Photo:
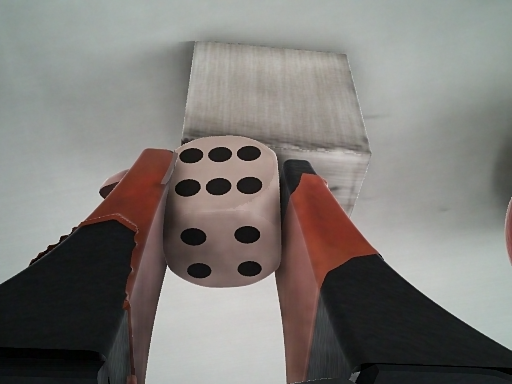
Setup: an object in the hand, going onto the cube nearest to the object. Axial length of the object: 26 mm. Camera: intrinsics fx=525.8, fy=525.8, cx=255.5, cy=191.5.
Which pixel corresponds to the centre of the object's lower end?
(225,175)
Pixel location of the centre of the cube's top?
(267,212)
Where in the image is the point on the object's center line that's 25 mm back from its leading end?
(222,249)
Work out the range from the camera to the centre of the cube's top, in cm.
14.7 cm
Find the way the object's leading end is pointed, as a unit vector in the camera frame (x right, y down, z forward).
[-0.02, -0.68, 0.73]
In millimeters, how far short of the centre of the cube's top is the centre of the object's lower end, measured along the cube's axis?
0.8 mm
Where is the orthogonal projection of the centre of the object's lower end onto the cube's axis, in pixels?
(267,214)
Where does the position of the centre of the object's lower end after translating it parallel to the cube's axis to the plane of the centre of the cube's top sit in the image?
(225,173)
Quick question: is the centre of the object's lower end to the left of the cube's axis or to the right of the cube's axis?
Left
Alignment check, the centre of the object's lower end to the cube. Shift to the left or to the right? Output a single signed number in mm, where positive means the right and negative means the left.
11.3
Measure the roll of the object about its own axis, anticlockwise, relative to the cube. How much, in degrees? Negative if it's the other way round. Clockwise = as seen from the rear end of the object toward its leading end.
8
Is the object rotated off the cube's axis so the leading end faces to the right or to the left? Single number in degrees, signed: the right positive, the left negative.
-1
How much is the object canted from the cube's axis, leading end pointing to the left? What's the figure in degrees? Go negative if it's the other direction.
1
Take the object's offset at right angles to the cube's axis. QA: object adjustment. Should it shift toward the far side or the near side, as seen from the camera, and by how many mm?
Far side, 15.1 mm
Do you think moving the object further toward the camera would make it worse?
Yes
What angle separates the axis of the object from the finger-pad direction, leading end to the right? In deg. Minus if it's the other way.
0
